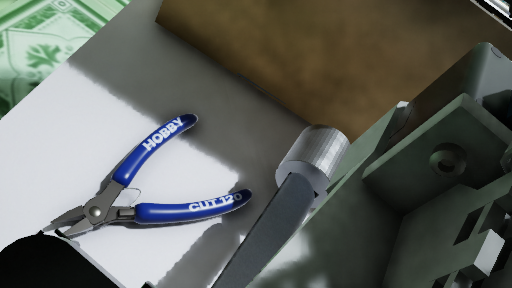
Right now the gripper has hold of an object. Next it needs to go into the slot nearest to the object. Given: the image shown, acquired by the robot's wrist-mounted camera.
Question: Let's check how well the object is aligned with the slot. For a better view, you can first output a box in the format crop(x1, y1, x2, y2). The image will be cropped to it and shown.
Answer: crop(230, 108, 410, 288)
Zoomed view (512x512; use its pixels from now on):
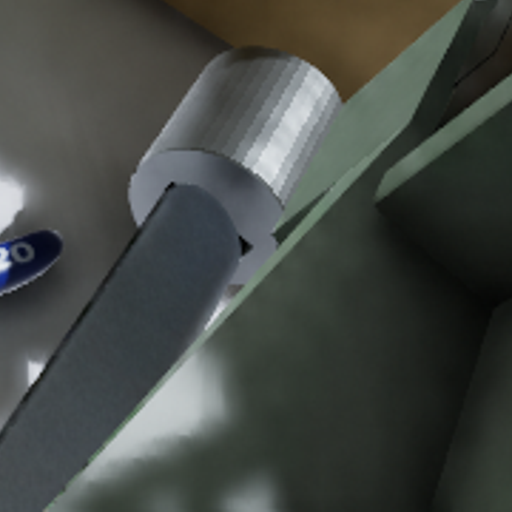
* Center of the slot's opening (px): (207, 219)
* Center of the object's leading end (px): (215, 206)
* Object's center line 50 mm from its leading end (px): (130, 345)
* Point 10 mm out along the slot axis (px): (190, 248)
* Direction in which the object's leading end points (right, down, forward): [0.40, -0.45, 0.80]
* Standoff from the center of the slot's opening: 3.6 mm
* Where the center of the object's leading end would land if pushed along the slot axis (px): (221, 195)
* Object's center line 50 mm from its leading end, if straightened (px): (117, 371)
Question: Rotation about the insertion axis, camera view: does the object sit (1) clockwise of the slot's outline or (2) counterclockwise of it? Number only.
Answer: 1
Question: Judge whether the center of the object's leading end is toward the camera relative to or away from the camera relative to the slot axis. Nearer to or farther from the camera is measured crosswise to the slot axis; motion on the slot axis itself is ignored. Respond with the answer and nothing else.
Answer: Toward
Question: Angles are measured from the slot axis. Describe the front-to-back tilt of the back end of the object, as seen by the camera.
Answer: Leaning toward the camera
